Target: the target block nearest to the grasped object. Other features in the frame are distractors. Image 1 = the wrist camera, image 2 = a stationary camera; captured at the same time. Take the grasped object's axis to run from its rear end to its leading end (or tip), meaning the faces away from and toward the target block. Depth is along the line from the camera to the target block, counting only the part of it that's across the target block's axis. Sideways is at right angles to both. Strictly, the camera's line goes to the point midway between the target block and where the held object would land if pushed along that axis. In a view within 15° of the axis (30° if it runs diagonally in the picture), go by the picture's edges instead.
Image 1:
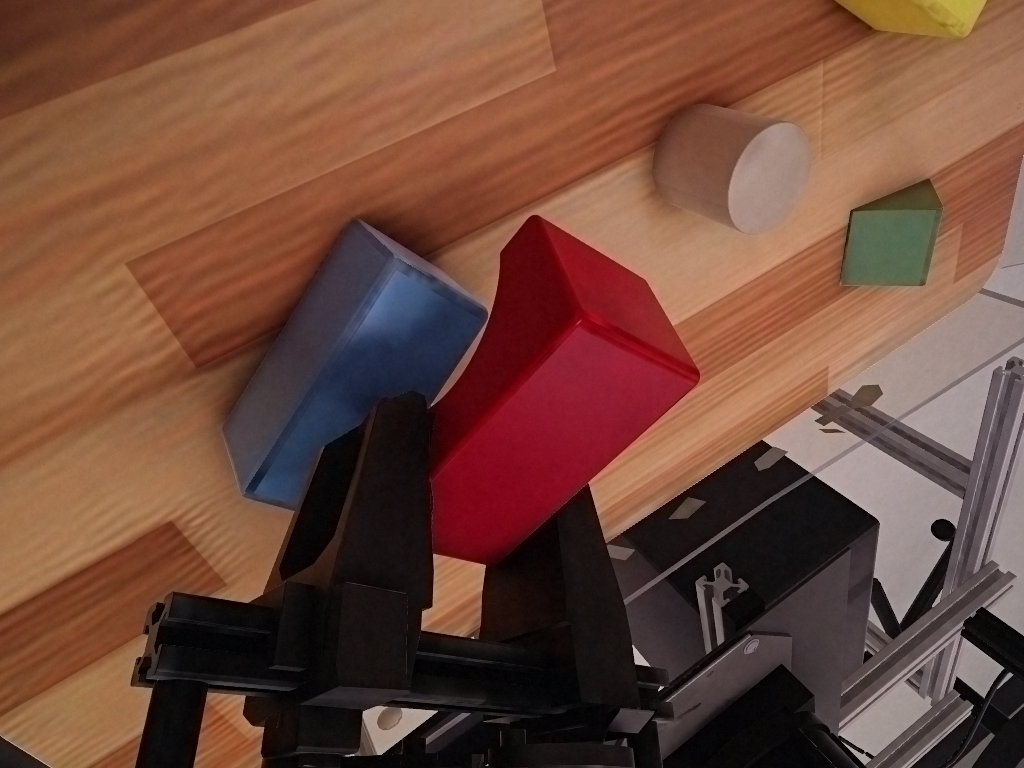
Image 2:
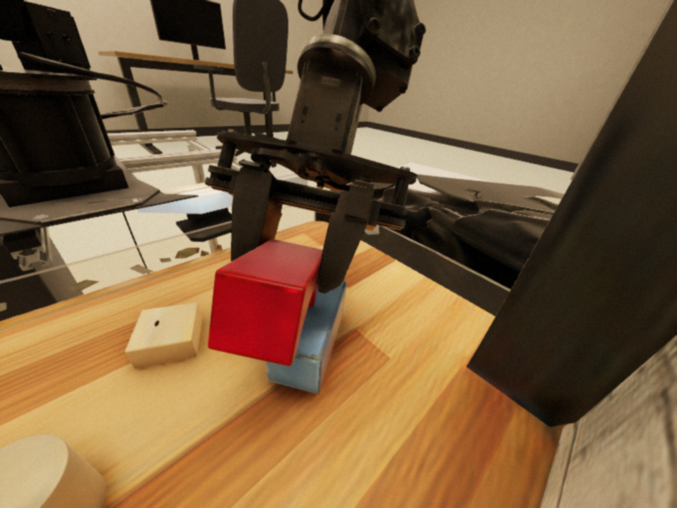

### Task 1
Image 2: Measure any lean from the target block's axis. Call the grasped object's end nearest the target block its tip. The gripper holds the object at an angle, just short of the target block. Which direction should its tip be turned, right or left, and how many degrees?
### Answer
Right, 10.0 degrees

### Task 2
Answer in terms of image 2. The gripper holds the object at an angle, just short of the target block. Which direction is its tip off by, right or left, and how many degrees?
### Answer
Left, 10.0 degrees

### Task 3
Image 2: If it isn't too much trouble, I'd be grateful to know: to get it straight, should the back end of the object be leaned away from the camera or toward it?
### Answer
Toward

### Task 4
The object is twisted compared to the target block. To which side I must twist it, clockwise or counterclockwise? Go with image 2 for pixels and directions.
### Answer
Clockwise

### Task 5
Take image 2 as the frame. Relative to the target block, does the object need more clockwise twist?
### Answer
Yes.

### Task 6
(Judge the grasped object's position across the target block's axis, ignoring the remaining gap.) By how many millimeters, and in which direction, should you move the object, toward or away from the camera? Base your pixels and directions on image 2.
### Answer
19.2 mm away from the camera

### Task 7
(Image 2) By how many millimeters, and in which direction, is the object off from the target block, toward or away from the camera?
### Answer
19.2 mm toward the camera

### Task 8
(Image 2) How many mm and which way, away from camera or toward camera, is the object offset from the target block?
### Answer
19.2 mm toward the camera.

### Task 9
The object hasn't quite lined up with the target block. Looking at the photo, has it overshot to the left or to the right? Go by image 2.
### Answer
It has overshot to the left.

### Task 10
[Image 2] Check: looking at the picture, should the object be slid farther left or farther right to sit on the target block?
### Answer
Farther right

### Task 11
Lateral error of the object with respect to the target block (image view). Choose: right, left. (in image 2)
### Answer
Left
